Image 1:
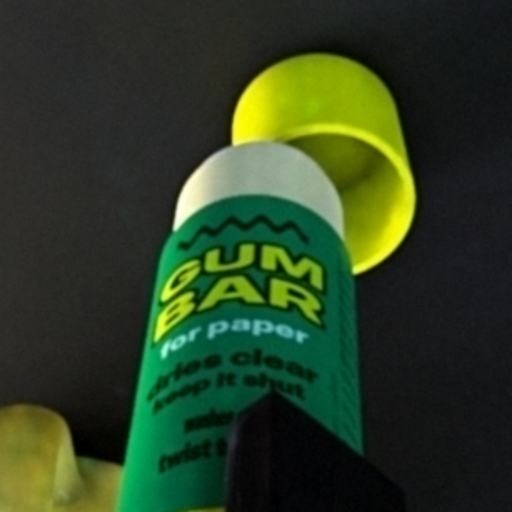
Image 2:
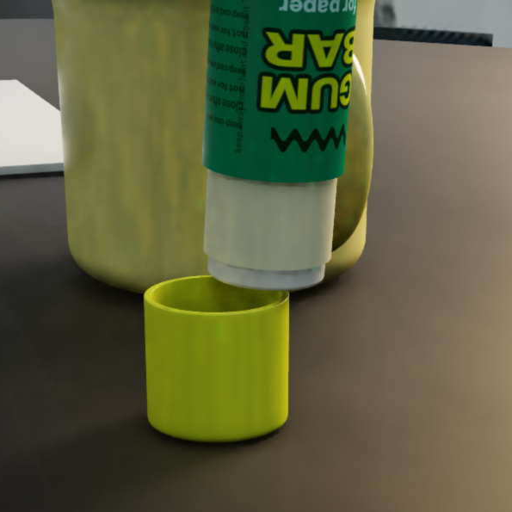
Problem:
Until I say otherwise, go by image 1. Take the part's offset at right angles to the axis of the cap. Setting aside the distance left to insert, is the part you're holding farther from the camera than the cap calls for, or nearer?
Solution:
Nearer
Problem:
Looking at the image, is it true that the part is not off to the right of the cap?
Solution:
Yes
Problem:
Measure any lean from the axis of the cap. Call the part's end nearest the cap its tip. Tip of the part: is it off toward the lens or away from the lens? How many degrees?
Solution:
Away from the lens, 3°
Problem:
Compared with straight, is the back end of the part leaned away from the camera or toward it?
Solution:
Toward the camera
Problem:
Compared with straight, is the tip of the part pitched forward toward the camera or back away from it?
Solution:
The tip is pitched back away from the camera.
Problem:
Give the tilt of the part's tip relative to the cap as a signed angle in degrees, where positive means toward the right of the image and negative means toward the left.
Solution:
+3°
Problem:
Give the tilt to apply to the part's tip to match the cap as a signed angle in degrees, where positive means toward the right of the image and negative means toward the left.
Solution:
-3°
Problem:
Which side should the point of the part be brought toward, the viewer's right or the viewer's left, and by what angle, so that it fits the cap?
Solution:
The viewer's left, 3°
